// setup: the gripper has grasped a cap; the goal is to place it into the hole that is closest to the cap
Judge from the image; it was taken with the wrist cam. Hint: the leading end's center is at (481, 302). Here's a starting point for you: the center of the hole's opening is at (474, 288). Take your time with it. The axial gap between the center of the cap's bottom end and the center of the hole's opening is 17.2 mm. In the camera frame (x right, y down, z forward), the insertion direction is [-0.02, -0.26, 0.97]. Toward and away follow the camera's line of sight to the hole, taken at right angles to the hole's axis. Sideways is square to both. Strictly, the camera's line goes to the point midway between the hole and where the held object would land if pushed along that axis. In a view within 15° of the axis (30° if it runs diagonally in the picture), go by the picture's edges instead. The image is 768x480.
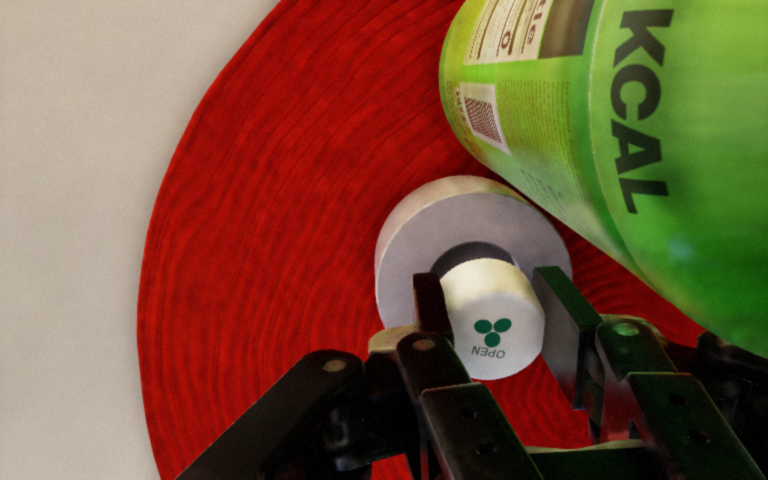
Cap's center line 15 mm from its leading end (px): (491, 332)
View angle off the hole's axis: 22°
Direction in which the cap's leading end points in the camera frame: [-0.04, -0.44, 0.90]
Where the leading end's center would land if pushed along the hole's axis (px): (471, 282)

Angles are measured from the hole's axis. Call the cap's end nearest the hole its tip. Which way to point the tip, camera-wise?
Away from the camera.

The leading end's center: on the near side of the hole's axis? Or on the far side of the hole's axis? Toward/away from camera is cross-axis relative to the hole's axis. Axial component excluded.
Near side
